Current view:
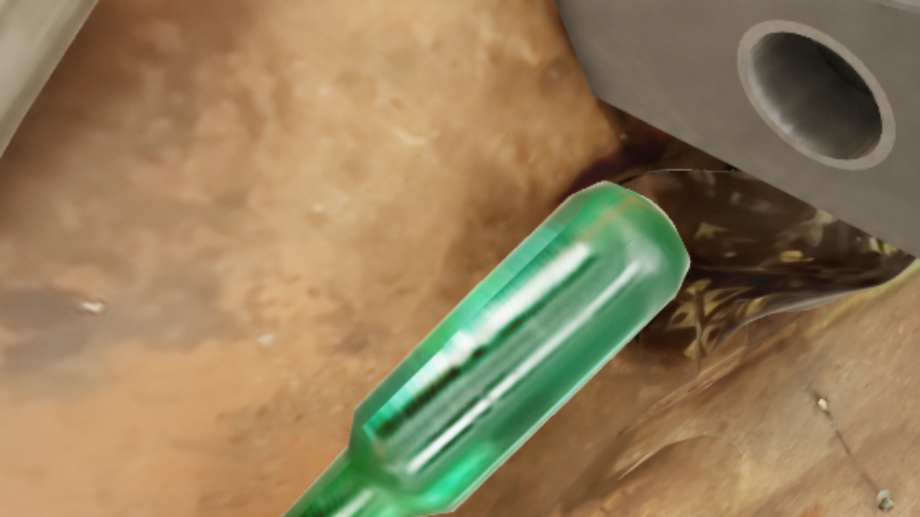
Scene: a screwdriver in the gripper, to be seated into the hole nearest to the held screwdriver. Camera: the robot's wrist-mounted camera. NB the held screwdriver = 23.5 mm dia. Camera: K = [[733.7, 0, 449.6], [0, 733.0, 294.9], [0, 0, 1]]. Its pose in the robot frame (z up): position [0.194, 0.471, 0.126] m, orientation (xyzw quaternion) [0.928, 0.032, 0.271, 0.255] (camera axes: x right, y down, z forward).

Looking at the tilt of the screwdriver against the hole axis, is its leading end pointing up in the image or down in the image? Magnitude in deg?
2° up
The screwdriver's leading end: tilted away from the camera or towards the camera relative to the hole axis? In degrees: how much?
1° towards
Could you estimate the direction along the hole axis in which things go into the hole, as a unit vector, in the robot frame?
[0.72, 0.70, 0.00]
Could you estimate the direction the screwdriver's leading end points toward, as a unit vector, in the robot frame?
[0.68, 0.73, -0.01]
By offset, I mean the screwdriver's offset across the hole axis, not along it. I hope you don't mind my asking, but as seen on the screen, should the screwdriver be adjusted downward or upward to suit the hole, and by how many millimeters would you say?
Downward, 2.8 mm
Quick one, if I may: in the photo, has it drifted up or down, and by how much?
Up, 2.8 mm
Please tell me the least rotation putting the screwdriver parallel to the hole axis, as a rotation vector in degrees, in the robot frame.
[1, -1, -3]
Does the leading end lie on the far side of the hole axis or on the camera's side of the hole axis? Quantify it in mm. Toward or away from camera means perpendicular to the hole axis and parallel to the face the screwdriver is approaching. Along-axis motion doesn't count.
0.1 mm to the far side
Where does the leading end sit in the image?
[656, 213]
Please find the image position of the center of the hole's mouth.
[809, 98]
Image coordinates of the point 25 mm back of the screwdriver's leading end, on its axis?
[547, 319]
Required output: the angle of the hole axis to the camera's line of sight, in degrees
59
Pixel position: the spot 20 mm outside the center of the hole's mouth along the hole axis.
[722, 177]
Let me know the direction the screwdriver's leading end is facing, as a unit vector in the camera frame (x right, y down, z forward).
[0.72, -0.70, 0.03]
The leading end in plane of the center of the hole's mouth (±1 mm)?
No
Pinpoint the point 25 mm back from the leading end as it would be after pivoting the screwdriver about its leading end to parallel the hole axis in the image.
[543, 315]
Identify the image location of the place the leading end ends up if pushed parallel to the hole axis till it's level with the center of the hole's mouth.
[797, 86]
